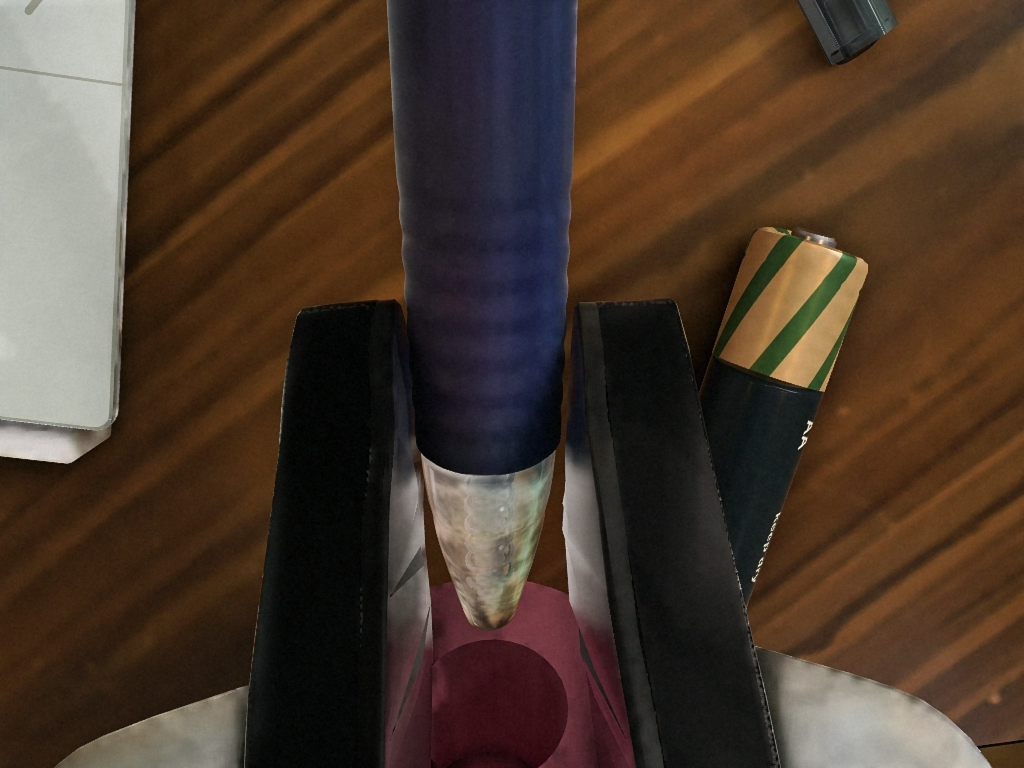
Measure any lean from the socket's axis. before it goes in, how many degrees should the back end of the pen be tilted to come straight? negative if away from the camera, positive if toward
+5.1°
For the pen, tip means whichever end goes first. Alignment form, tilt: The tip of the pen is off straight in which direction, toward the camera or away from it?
The tip is off straight by 5.1° toward the camera.
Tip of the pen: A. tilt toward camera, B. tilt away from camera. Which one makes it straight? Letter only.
B
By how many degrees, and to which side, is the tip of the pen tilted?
1.6° to the right
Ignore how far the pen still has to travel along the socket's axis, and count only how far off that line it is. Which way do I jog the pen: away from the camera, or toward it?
toward
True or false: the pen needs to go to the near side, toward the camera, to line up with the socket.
True
